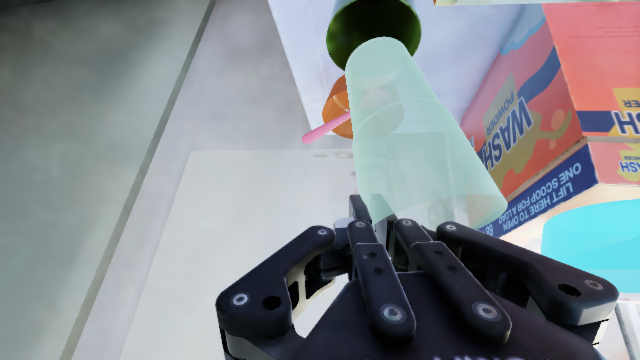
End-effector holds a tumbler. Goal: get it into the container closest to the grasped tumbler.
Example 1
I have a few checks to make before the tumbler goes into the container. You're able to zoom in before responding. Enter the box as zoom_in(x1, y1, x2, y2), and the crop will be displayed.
zoom_in(230, 0, 580, 350)
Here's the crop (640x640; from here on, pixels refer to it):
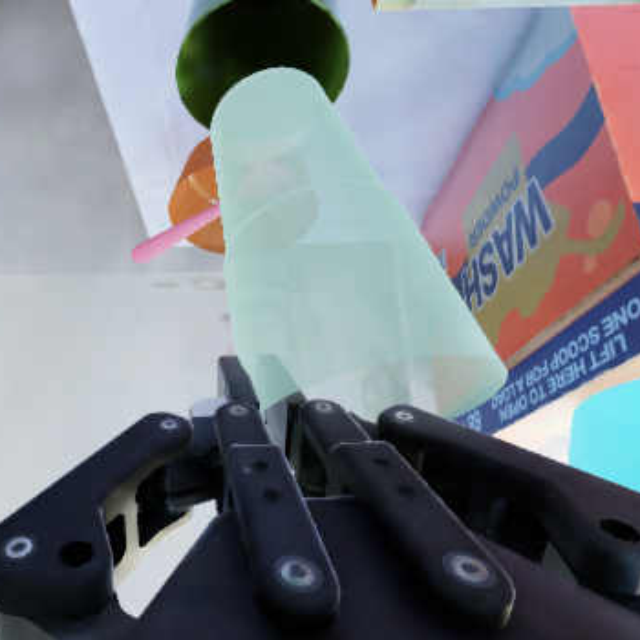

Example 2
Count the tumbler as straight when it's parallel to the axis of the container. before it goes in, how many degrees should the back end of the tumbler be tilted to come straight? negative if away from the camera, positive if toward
-4.3°

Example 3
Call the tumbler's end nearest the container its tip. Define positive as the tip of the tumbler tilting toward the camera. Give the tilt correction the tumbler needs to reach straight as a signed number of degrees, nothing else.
4.3

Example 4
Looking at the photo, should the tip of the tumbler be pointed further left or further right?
It should be pointed further right.

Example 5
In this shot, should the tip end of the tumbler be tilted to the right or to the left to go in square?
It should be tilted to the right.

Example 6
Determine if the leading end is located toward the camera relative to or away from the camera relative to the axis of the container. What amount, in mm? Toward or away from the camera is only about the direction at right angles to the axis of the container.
Away, 12.1 mm

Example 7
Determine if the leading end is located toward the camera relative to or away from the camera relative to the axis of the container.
Away

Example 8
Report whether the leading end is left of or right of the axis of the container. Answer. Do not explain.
Right

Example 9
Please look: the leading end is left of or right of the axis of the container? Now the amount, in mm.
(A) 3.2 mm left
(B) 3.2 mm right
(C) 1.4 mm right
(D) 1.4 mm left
B

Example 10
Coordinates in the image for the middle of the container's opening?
[259, 77]

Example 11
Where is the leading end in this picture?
[266, 120]

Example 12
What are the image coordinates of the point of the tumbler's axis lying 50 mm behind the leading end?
[293, 197]

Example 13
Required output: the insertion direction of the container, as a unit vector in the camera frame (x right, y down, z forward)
[0.10, -0.91, 0.41]

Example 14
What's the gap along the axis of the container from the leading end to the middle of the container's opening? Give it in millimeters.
14.0 mm

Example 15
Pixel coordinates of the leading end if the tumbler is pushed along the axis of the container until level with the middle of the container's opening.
[266, 98]

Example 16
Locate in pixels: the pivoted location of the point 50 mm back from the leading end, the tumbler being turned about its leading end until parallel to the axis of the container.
[264, 206]

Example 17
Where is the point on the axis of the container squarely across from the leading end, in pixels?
[259, 98]
